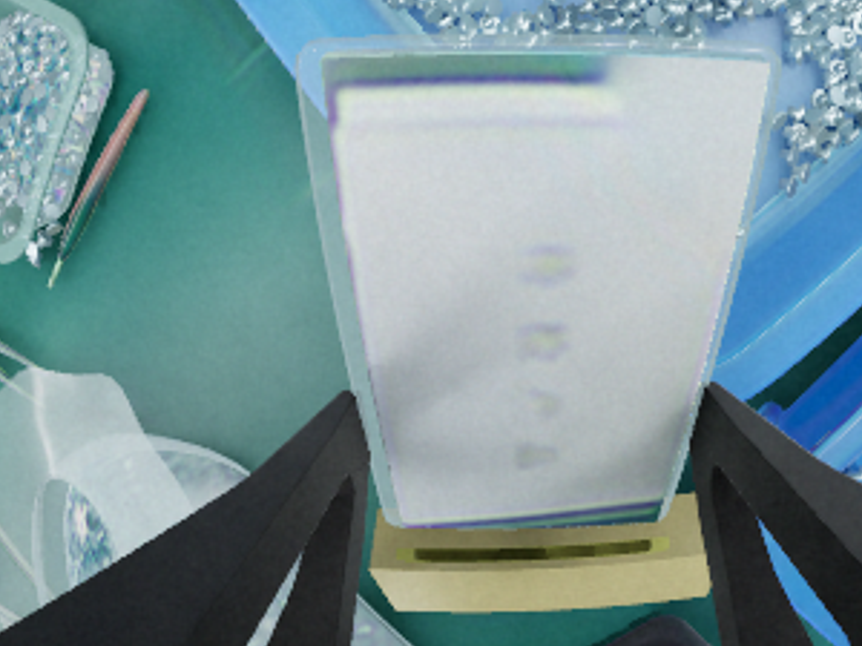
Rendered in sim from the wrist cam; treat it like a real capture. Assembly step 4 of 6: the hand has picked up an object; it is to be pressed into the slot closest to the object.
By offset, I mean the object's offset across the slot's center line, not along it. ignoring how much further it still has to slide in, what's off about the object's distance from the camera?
it's too close
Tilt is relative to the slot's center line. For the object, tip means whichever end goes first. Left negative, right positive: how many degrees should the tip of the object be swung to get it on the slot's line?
5°
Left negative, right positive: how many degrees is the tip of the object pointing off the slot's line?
-5°
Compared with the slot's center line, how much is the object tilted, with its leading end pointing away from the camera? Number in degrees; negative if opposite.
-2
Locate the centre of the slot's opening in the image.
[532, 553]
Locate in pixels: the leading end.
[526, 525]
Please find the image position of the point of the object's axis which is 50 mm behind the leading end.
[533, 361]
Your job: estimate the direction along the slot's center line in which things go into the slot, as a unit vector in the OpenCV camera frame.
[0.08, 0.82, 0.57]
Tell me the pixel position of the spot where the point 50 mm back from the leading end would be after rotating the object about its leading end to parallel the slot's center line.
[504, 373]
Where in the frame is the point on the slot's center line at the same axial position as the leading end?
[523, 499]
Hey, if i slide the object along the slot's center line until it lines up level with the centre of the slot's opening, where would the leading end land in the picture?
[534, 577]
